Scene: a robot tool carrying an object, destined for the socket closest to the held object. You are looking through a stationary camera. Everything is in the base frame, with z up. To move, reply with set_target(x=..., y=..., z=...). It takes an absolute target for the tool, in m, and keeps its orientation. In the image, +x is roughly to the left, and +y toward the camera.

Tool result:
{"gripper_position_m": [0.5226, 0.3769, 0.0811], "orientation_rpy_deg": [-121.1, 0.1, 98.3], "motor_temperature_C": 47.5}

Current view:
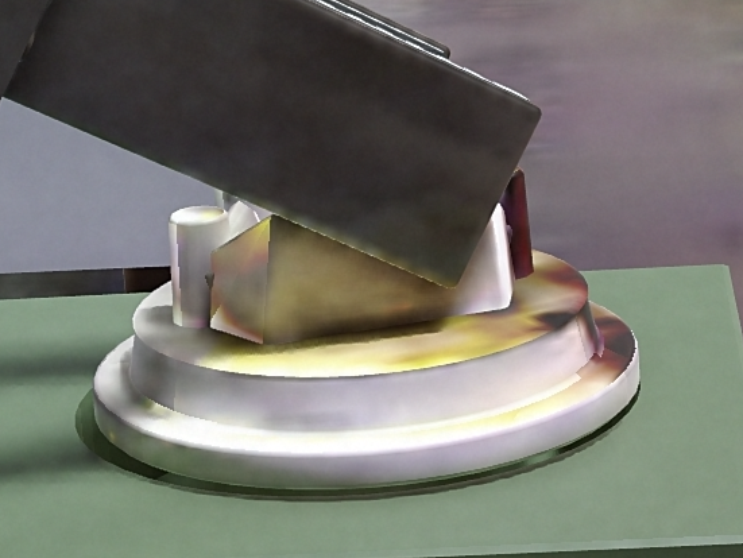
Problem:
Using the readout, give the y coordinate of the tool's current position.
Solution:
0.3769

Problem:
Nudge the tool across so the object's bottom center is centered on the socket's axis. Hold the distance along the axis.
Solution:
set_target(x=0.5234, y=0.3729, z=0.0811)
